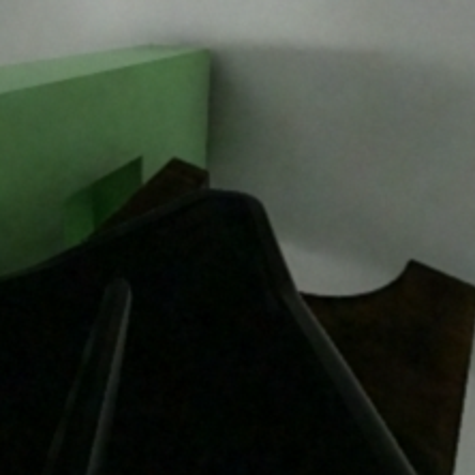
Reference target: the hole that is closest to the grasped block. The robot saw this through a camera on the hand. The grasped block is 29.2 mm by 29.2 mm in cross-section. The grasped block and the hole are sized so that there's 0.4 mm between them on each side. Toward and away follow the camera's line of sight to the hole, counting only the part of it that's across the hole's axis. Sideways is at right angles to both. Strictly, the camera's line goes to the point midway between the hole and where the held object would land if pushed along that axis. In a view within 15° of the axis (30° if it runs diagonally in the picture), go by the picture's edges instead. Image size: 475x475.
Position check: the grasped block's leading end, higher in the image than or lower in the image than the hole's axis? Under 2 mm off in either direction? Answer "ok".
ok
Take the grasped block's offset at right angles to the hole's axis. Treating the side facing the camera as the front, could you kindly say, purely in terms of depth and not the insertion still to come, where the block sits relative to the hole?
In front of it
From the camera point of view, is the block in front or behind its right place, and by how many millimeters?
In front, 3.7 mm
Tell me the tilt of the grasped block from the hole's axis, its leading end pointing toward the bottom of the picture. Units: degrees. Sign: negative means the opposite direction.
-9
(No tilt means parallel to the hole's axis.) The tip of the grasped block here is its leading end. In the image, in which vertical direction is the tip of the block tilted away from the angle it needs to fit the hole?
Up
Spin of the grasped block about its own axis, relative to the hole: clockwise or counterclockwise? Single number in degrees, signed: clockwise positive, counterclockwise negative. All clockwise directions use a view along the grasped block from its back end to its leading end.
-18
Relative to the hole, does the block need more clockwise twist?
Yes.
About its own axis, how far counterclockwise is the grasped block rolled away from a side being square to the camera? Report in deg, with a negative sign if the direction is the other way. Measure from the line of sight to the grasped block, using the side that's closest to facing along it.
-28
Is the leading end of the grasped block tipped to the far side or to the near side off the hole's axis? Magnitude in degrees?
0 degrees
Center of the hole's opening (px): [109, 228]
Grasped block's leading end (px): [140, 238]
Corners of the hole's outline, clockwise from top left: [62, 199], [142, 154], [142, 249], [70, 316]
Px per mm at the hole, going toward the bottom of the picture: 4.2
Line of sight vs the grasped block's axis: 62 degrees
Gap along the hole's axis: 11.2 mm
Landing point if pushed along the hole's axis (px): [102, 224]
